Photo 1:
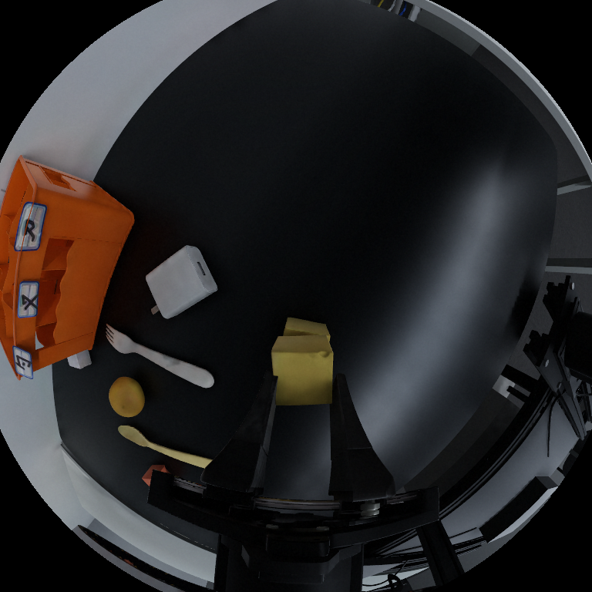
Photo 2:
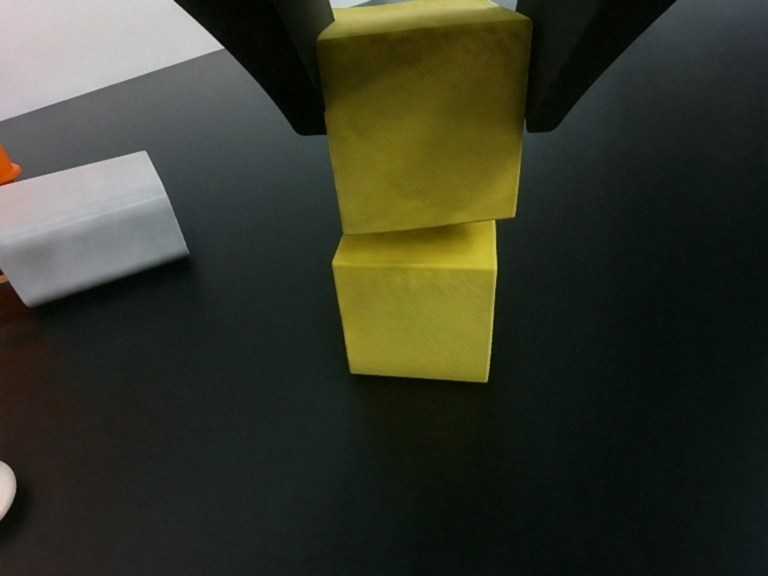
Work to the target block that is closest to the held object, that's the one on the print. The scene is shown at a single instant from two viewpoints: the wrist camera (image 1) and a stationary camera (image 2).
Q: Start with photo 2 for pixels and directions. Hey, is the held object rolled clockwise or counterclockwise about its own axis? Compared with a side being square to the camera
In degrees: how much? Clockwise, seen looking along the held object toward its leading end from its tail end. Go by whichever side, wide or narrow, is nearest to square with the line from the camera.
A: counterclockwise, 7°

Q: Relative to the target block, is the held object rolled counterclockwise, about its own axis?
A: yes

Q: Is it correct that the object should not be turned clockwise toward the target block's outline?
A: No

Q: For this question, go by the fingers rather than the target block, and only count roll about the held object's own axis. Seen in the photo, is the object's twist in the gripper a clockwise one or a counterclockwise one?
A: It's a counterclockwise twist.

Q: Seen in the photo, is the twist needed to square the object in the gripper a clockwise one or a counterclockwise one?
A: It's a clockwise twist.

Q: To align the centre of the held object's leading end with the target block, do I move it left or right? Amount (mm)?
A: 0 mm

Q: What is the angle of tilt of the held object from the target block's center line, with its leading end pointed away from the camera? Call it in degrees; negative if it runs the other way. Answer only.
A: 0
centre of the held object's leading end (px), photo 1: (303, 358)
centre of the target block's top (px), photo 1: (303, 354)
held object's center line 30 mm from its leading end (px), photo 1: (303, 377)
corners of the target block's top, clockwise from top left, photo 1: (284, 327), (331, 336), (320, 378), (276, 370)
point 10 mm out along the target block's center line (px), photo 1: (303, 359)
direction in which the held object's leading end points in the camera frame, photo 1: [0.04, -0.10, 0.99]
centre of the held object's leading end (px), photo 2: (418, 189)
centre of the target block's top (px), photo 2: (419, 221)
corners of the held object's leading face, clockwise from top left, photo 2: (340, 166), (476, 152), (518, 220), (342, 238)
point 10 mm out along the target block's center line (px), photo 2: (417, 181)
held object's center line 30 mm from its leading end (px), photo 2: (413, 39)
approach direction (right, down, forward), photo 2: [0.07, 0.79, 0.61]
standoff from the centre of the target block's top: 8 mm
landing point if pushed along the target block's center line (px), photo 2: (419, 222)
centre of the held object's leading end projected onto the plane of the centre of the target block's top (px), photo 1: (303, 354)
